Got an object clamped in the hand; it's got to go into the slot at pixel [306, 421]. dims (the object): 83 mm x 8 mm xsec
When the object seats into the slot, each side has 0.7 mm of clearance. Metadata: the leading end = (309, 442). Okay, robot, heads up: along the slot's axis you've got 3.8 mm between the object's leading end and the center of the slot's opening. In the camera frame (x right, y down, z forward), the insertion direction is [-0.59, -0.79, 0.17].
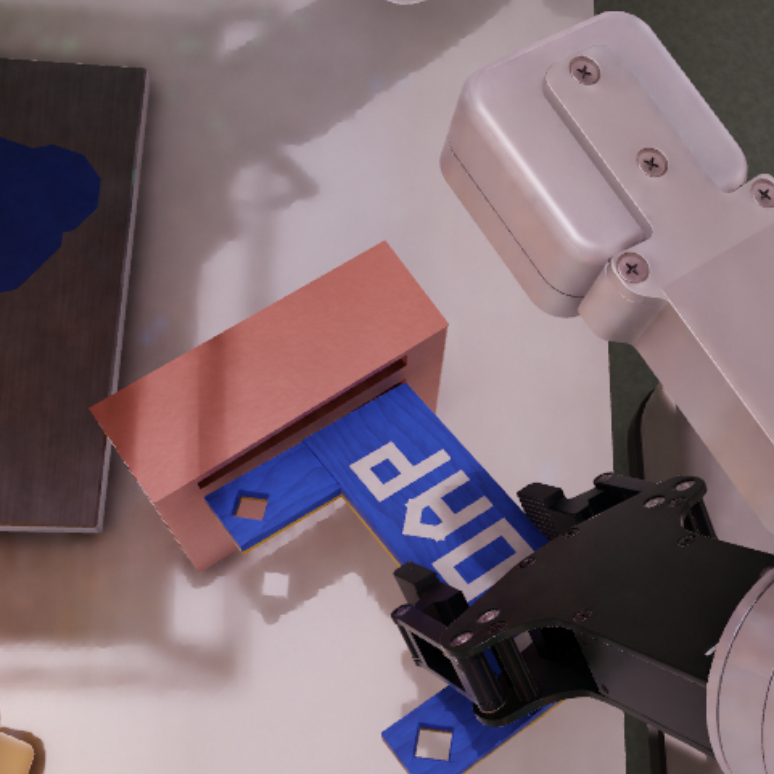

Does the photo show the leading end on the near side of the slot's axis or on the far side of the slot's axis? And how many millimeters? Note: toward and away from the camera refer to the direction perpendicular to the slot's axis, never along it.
9 mm to the far side

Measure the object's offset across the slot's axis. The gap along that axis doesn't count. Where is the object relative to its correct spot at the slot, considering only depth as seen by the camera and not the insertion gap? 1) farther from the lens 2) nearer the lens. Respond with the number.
1

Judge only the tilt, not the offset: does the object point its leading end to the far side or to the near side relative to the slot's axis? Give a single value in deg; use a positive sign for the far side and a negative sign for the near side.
13

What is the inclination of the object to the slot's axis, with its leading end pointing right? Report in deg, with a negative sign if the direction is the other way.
-4

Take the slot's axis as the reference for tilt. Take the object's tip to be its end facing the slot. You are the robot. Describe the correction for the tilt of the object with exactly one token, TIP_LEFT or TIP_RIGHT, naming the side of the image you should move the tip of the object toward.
TIP_RIGHT

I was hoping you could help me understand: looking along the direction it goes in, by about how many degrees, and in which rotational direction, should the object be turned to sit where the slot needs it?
6° counterclockwise

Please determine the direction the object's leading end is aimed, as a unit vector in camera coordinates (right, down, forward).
[-0.62, -0.68, 0.38]

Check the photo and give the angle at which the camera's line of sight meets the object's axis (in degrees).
58

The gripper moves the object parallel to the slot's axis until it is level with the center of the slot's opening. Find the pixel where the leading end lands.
(303, 433)
